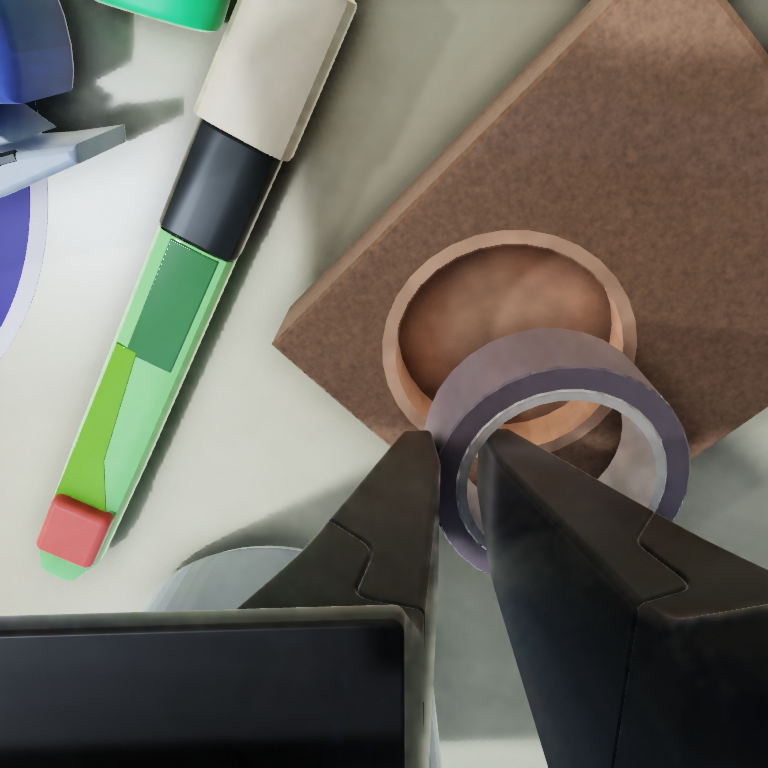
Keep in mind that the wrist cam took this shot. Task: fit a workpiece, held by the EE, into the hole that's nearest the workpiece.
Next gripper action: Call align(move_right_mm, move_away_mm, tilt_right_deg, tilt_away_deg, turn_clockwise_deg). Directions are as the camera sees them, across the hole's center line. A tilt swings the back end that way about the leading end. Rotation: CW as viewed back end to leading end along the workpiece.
align(-2.1, -10.8, -6, 1, 0)
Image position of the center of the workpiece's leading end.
(538, 435)
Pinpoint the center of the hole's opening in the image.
(507, 353)
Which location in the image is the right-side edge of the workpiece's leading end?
(652, 406)
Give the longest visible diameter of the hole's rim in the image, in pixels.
228
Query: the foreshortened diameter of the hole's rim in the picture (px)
204
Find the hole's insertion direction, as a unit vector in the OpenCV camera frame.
[0.07, -0.45, 0.89]
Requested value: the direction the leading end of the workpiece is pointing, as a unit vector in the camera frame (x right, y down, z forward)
[-0.03, -0.41, 0.91]
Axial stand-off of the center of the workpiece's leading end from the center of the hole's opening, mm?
9 mm
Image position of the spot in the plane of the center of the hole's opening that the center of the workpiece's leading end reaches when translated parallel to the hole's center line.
(531, 407)
